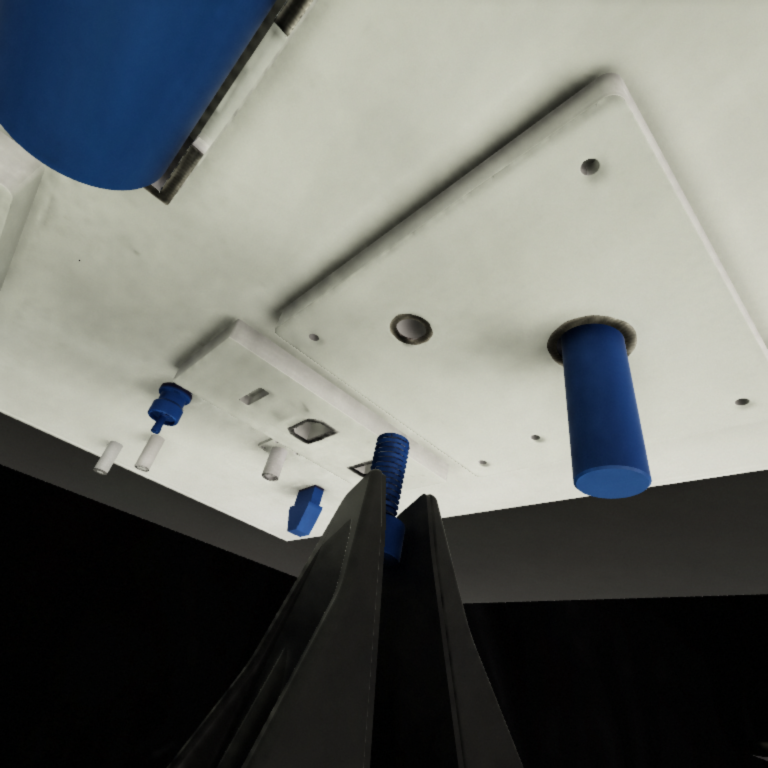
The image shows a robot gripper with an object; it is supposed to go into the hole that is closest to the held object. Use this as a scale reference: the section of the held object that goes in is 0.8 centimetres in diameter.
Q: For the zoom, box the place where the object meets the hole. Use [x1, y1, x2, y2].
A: [280, 200, 580, 500]
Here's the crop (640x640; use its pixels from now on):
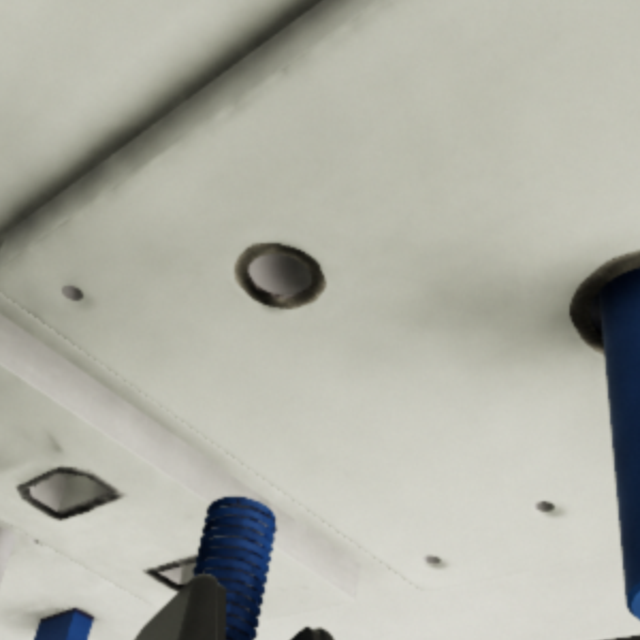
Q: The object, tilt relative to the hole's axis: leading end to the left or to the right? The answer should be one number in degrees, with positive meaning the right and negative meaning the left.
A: 0
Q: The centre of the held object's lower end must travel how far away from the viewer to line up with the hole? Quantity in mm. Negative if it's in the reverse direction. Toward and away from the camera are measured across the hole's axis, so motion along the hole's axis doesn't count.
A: 2.7
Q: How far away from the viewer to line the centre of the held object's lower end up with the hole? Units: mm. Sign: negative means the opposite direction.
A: 2.7
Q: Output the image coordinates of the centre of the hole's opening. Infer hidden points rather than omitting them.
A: (279, 277)
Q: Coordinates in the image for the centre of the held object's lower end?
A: (242, 515)
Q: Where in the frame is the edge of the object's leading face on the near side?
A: (246, 497)
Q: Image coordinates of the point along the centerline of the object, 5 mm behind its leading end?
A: (234, 554)
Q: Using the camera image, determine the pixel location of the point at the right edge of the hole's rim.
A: (311, 283)
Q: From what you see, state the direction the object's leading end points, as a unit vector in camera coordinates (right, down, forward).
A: [0.19, -0.79, 0.58]
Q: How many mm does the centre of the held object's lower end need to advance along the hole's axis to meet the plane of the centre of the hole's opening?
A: 38.7 mm
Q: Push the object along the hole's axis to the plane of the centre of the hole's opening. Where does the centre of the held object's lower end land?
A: (295, 266)
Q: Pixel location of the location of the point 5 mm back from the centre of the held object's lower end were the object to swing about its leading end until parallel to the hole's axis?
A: (234, 554)
